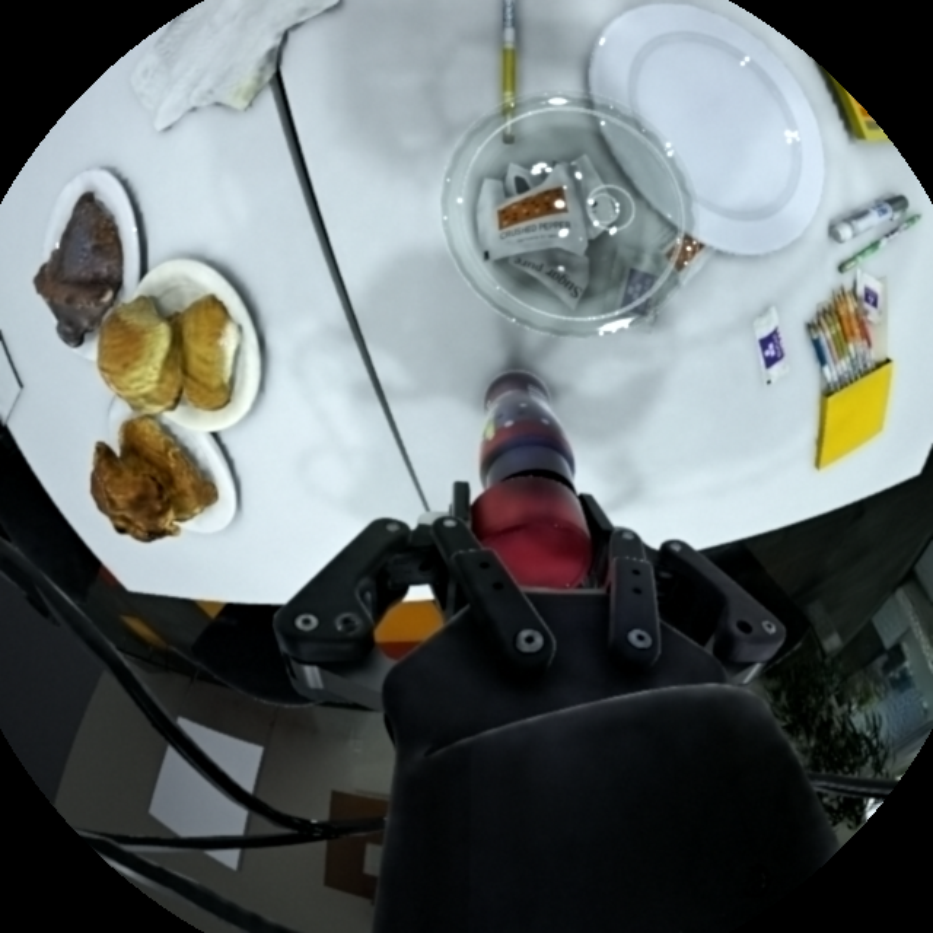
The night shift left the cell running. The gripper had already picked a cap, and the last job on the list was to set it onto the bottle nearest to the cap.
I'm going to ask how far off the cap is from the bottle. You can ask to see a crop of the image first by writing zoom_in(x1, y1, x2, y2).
zoom_in(410, 410, 610, 610)
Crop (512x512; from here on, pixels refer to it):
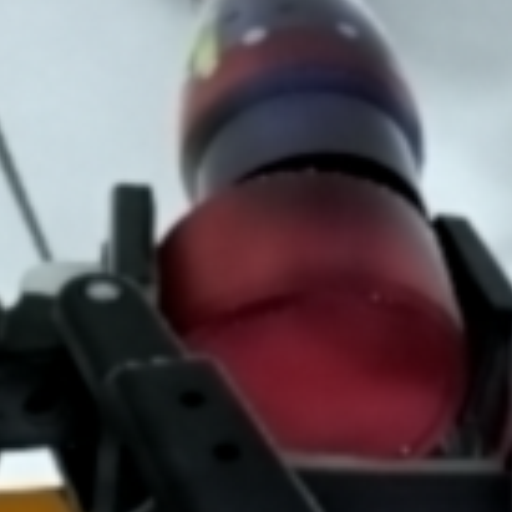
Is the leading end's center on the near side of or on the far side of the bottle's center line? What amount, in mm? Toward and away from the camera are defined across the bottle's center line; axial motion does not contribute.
2.1 mm to the far side
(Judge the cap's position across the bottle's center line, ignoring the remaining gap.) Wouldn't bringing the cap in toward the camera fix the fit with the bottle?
Yes
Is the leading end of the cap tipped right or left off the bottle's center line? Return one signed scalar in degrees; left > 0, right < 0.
0.0
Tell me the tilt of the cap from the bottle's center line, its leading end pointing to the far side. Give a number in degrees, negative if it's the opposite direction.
2.9
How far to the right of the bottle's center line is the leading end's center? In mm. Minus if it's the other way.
-4.8
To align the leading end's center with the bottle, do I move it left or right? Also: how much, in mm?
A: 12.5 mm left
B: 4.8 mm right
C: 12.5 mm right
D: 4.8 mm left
B
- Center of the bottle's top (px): (314, 246)
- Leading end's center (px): (292, 291)
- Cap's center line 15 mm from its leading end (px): (299, 353)
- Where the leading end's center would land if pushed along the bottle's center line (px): (289, 257)
